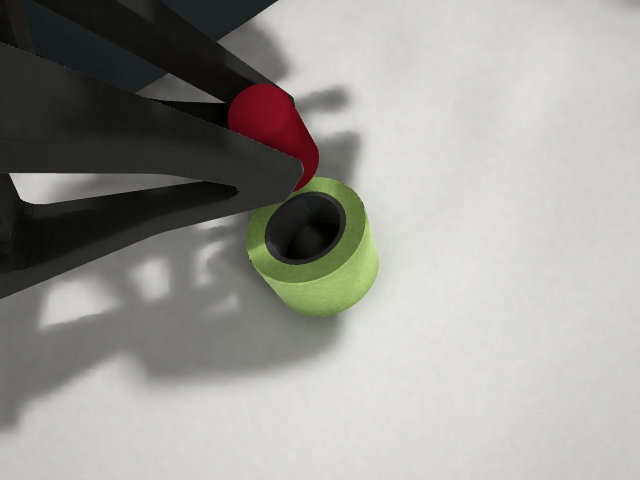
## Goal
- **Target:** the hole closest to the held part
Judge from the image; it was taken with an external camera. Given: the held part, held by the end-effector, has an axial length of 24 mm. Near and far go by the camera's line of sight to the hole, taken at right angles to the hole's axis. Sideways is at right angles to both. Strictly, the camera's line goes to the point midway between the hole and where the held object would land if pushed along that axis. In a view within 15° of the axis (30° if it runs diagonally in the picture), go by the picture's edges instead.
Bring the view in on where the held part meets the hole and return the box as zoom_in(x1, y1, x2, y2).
zoom_in(150, 10, 440, 300)
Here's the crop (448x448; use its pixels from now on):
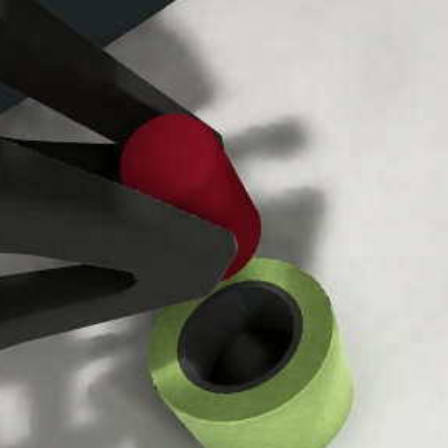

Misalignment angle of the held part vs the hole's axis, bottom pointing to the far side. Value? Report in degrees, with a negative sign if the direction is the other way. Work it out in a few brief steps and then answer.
If it were straight, the held part would be seen about 46° from end-on
It's seen about 33° from end-on
Its top leans 46 - 33 = 13° to the near side, so its bottom points to the far side
Answer: 13

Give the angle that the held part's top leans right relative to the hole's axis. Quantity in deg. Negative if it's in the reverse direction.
-6

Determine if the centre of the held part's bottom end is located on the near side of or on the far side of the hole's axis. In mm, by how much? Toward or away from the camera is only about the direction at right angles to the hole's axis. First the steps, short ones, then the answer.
Bottom at (214, 238), hole at (237, 333)
Gap along the axis ≈ 14.3 mm
Pushed straight in, it lands at (237, 286)
Its miss has a component of 42.5 px to the far side
Scale that way ≈ 4.1 px/mm
Offset = 42.5 / 4.1 = 10.4 mm
Answer: Far side, 10.4 mm
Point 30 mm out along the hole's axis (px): (179, 224)
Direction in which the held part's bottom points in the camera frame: [0.25, 0.28, 0.93]
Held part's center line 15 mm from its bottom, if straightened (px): (183, 175)
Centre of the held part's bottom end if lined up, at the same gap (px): (213, 288)
